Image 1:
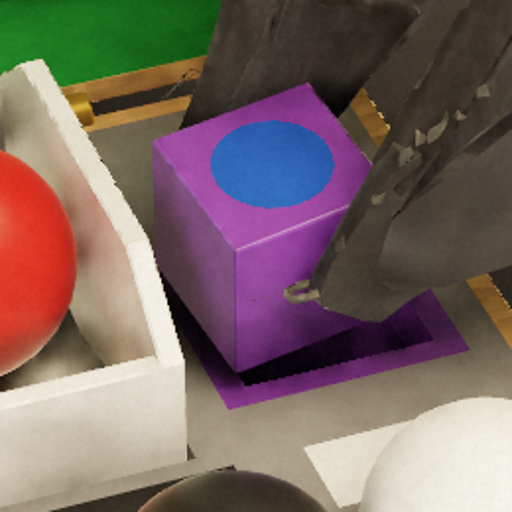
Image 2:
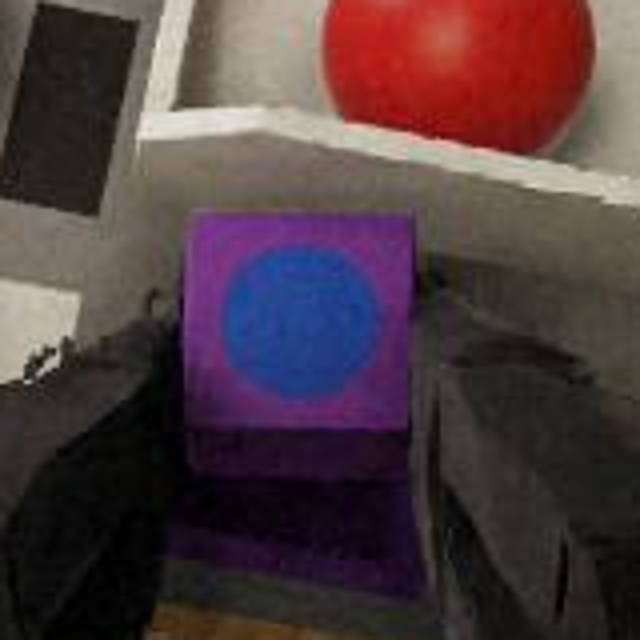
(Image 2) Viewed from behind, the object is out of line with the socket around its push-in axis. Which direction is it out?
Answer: Counterclockwise
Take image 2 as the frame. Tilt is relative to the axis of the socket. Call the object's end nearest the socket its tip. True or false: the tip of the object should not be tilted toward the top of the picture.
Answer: False
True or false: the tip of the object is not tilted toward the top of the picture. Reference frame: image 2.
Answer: True
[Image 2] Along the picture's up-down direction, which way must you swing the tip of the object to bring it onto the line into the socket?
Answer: Upward
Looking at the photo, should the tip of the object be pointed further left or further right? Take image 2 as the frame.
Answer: It should be pointed further left.
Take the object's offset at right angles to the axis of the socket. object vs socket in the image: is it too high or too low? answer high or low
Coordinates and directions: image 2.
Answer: high
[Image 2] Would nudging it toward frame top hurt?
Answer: Yes
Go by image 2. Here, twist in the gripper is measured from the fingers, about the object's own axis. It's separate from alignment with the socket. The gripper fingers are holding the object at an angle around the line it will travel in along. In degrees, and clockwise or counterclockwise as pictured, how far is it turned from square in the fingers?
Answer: 1.5 degrees, clockwise
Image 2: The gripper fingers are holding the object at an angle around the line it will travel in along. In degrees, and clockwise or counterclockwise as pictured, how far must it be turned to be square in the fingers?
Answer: 1.5 degrees, counterclockwise
